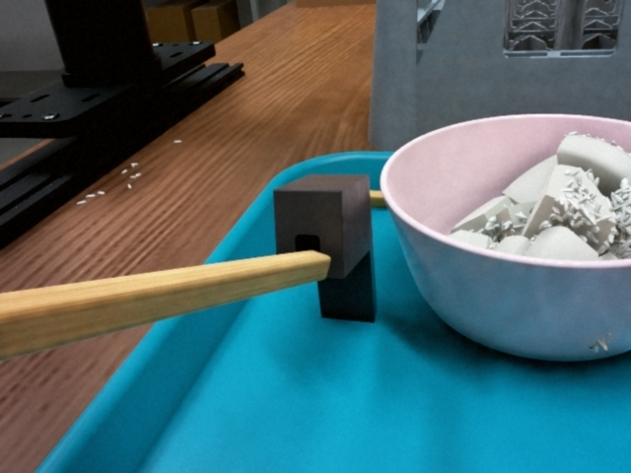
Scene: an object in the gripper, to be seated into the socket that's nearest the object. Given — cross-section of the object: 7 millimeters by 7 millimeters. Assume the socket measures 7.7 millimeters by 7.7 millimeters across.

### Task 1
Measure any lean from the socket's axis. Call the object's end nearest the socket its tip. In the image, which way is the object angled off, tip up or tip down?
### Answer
Tip down

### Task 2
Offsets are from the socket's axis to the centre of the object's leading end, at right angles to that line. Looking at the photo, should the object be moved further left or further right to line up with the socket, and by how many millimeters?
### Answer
Further left, 5.0 mm

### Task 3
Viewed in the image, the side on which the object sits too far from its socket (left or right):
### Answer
Right

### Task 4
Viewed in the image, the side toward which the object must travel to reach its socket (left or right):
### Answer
Left

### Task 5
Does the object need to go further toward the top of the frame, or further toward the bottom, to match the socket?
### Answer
Further toward the top

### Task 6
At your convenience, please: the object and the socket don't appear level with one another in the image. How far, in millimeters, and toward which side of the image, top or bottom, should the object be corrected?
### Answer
Toward the top, 3.4 mm

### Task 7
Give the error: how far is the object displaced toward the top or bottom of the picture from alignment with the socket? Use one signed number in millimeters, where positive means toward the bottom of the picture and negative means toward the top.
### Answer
+3.4 mm

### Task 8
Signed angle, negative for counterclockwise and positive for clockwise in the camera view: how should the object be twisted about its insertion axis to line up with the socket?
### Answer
-15°

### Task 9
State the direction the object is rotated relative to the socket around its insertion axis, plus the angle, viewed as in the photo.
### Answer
clockwise, 15°

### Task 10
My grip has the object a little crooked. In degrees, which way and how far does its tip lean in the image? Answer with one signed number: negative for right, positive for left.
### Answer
-4°

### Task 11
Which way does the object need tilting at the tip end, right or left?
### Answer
Left

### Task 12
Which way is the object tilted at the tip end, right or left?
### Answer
Right
